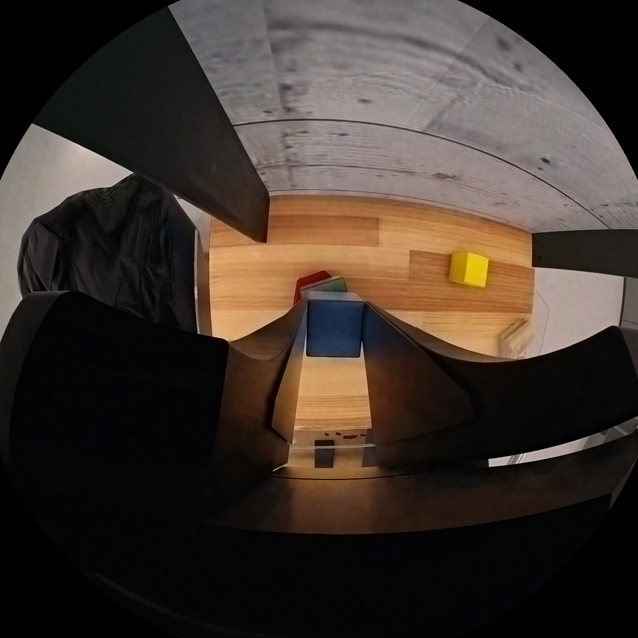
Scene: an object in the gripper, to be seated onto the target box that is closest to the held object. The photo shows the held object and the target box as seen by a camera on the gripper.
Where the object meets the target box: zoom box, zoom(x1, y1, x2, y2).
zoom(270, 240, 410, 380)
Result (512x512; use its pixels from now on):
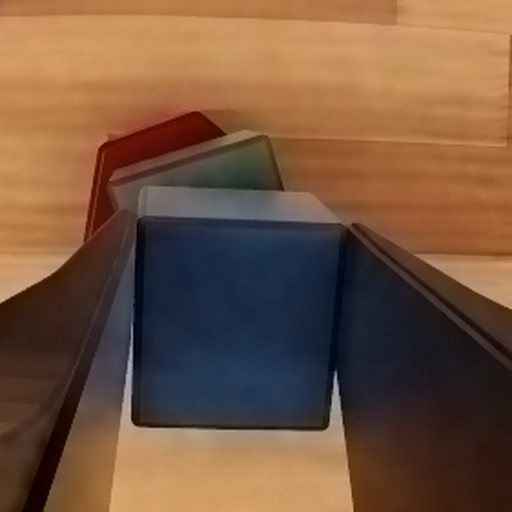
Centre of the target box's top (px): [211, 237]
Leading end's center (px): [223, 278]
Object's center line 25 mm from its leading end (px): [236, 325]
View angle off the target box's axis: 9.4°
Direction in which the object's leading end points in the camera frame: [-0.02, -0.27, 0.96]
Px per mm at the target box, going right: 5.8

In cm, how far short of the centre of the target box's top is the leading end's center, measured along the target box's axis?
Hard to tell when looking along the axis: probably 0.00 to 1.50 cm. A look from the side would help.
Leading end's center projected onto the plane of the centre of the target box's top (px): [220, 272]

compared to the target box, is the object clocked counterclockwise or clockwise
clockwise

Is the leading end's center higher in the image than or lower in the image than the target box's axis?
Lower

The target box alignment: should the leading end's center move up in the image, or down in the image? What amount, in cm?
Up, 0.61 cm

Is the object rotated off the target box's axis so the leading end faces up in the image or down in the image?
Up

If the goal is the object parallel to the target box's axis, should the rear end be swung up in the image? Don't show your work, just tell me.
Yes

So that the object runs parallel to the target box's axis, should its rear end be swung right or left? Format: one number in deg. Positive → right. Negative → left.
+0.6

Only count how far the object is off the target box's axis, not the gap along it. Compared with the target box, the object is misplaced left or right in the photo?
Right

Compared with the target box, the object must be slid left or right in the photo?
Left

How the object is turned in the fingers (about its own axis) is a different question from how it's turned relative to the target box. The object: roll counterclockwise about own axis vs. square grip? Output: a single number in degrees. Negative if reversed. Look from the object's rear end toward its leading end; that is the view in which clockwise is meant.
+1.3
